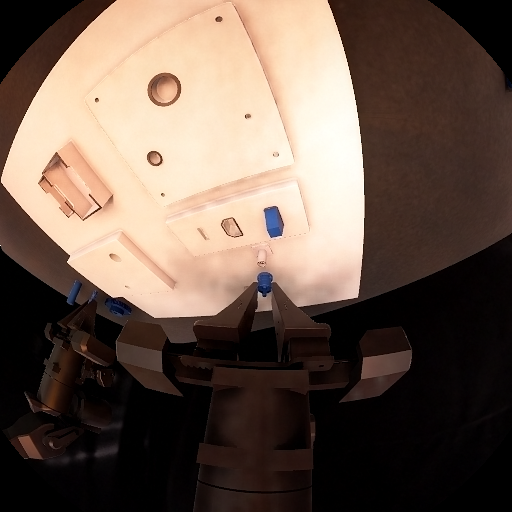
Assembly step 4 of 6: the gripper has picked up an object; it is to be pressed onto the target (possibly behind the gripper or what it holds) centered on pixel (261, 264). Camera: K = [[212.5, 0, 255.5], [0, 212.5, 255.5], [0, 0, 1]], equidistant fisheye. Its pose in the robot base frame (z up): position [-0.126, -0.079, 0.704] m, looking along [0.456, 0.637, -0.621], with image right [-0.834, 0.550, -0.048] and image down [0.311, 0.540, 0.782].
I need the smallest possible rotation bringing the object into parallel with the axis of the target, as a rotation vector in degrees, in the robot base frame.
[-7, 4, 0]
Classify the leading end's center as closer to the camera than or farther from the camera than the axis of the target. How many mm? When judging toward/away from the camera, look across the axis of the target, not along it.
3.9 mm farther
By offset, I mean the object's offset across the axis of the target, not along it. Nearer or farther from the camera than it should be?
farther
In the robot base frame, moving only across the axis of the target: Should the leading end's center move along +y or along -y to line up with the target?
-y
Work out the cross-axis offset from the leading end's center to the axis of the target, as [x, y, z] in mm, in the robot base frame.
[0.7, -5.1, 0.0]
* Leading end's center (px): [265, 276]
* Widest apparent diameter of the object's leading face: 16 px
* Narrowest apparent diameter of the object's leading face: 10 px
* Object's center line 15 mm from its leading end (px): [264, 289]
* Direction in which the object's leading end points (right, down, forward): [0.06, -0.69, 0.72]
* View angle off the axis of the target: 54°
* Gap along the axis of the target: 11.3 mm
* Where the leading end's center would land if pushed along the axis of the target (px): [265, 266]
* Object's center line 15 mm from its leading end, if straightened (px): [264, 291]
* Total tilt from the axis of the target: 8°
